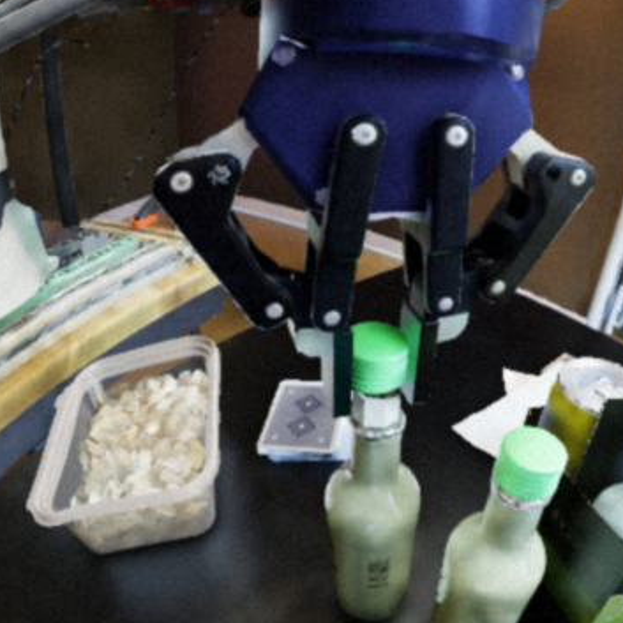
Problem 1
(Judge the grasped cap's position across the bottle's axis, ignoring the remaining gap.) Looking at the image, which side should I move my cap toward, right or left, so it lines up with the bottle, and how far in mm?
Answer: Right, 2 mm

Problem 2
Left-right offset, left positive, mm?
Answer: 2 mm

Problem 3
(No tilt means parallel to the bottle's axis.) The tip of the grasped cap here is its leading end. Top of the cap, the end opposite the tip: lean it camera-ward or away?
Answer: Away

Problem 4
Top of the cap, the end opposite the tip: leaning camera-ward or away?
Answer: Camera-ward

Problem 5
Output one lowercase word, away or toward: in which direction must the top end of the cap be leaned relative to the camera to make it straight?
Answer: away

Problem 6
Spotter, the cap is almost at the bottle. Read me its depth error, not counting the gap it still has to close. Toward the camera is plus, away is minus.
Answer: +6 mm

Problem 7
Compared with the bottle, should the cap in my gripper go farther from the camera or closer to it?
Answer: It should go farther from the camera.
